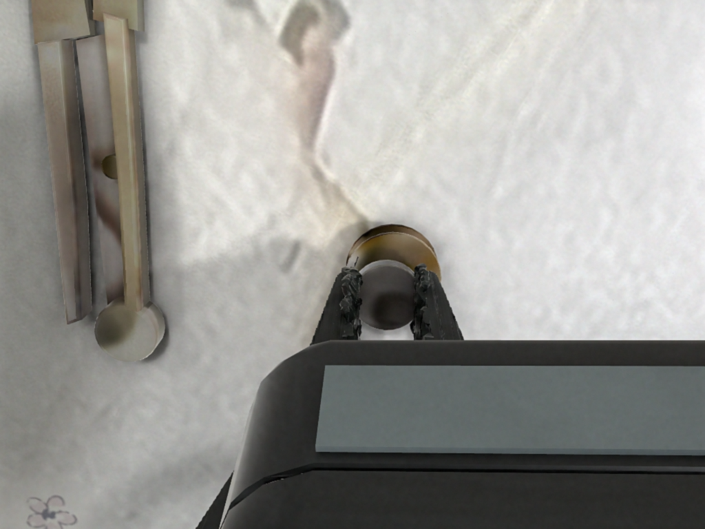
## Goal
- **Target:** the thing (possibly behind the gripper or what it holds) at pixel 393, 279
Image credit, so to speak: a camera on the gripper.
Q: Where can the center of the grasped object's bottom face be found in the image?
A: [386, 291]
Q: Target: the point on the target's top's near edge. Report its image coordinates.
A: [389, 232]
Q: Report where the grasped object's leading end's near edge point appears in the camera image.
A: [383, 259]
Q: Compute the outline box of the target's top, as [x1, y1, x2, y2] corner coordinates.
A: [345, 233, 441, 323]
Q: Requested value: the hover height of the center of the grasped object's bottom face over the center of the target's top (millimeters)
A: 1.3 mm
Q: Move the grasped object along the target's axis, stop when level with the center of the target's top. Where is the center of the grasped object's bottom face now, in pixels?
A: [386, 289]
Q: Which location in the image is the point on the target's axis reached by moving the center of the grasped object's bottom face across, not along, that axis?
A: [393, 281]
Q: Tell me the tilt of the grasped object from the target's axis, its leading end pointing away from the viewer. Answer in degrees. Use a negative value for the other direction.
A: -1.8
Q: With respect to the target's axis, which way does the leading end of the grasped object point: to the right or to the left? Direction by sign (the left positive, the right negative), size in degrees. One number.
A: -1.0
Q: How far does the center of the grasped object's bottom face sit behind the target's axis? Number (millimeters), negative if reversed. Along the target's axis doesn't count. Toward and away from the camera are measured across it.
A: 2.6
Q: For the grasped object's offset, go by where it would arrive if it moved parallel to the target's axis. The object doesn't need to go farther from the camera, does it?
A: No, it doesn't.
